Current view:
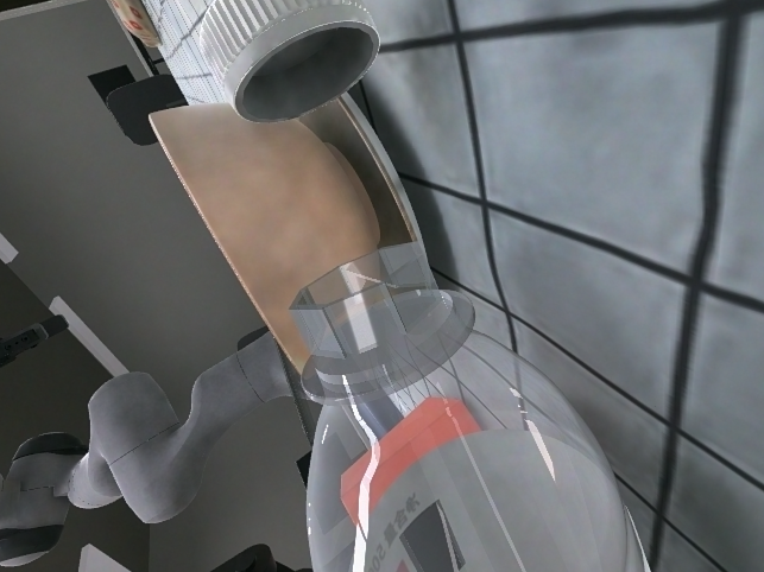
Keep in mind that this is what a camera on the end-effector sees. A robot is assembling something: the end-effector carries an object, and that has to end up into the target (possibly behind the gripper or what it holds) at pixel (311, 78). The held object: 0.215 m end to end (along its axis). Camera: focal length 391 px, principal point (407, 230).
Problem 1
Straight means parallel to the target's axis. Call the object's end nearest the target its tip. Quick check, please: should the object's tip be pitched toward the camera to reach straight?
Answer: No
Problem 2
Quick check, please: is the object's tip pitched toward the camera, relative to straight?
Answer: Yes
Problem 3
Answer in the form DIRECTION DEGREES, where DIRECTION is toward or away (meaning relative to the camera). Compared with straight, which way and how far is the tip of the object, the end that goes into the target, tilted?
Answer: toward 11.7
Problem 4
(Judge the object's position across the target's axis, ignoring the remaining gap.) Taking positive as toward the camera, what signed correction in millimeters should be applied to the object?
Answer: -4.9 mm
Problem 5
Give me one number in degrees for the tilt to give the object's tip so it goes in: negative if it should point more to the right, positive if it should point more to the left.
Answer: +6.4°
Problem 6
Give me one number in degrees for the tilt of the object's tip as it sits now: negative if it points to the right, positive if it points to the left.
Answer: -6.4°
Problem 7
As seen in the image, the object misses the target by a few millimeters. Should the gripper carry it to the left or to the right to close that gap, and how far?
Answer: To the right, 9.9 mm
